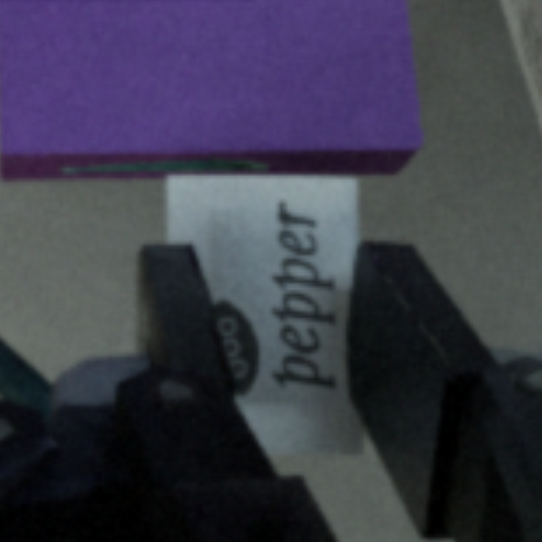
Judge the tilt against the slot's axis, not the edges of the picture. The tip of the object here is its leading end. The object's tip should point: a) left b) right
a
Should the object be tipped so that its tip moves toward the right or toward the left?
Its tip should move toward the left.
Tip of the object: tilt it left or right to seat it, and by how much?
Left by 3.0°
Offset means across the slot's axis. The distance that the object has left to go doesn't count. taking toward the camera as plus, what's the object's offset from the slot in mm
+10.6 mm
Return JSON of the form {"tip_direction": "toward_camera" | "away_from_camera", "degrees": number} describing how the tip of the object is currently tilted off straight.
{"tip_direction": "toward_camera", "degrees": 6.3}
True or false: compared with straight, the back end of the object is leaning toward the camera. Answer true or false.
false
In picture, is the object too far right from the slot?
Yes
